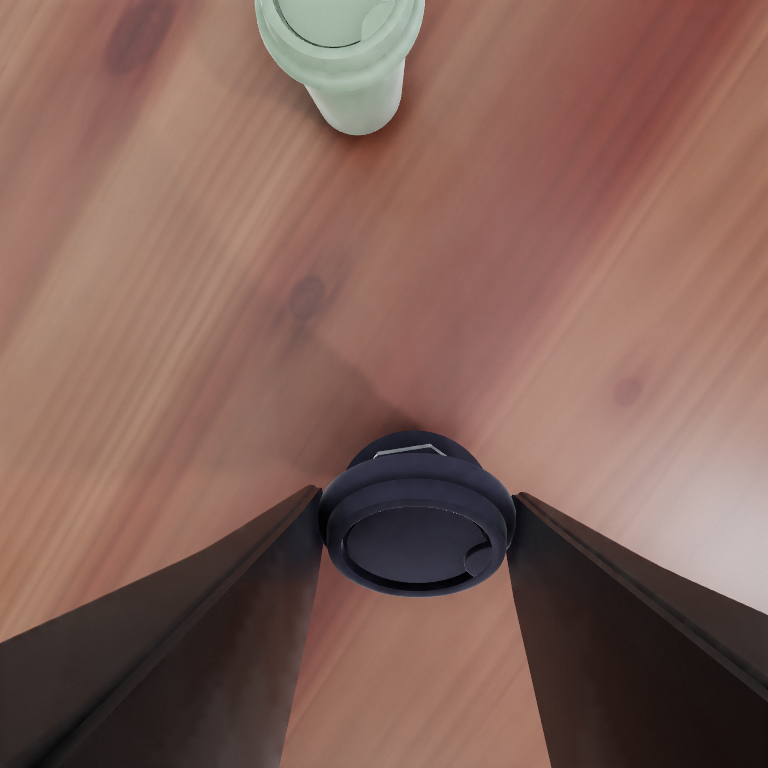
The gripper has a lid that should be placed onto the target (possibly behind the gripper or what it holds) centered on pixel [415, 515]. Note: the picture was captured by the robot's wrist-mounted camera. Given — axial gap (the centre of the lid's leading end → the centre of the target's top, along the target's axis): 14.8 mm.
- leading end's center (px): (415, 519)
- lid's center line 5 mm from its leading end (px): (415, 543)
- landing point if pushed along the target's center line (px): (415, 495)
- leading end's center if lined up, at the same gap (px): (415, 542)
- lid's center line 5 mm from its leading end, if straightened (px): (415, 528)
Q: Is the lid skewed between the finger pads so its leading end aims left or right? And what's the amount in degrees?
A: 0 degrees
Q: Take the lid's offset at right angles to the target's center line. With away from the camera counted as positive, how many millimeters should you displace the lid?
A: 4.3 mm
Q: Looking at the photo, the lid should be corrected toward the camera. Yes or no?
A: No
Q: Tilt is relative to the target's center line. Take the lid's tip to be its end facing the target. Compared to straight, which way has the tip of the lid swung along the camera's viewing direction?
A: Toward the camera
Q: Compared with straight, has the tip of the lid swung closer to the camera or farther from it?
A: closer
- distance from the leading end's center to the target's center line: 4.3 mm
